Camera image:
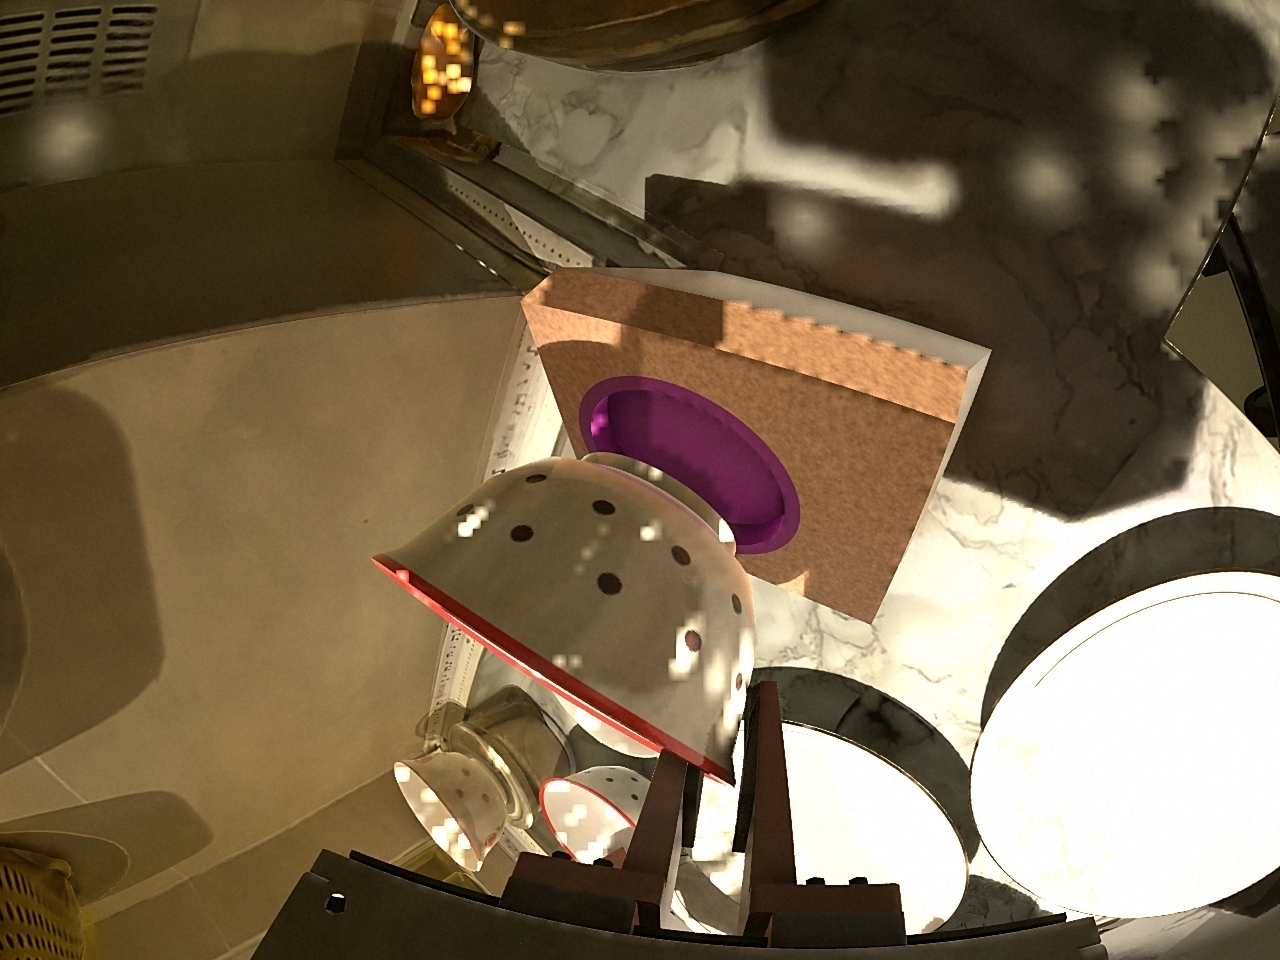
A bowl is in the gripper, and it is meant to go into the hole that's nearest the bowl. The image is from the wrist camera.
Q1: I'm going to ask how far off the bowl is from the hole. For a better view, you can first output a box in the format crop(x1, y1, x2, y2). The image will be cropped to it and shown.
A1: crop(310, 150, 910, 750)
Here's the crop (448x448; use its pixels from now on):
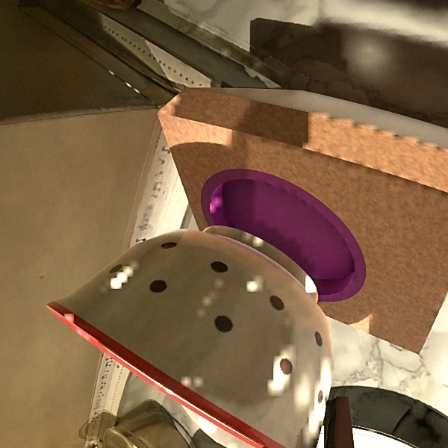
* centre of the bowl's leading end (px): (257, 269)
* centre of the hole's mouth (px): (278, 242)
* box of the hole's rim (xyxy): [209, 179, 354, 294]
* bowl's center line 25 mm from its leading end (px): (225, 321)
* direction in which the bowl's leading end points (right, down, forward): [0.50, -0.77, 0.39]
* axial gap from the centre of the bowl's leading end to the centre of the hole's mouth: 2.5 cm
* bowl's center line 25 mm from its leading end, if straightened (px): (224, 318)
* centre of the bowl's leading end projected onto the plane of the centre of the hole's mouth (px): (287, 226)
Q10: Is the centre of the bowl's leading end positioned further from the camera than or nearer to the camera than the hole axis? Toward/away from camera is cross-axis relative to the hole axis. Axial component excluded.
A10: nearer
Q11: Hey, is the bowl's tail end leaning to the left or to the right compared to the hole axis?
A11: right
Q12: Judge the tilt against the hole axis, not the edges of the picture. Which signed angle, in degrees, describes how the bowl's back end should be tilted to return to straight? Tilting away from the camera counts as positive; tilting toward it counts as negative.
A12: -5°
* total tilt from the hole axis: 5 degrees
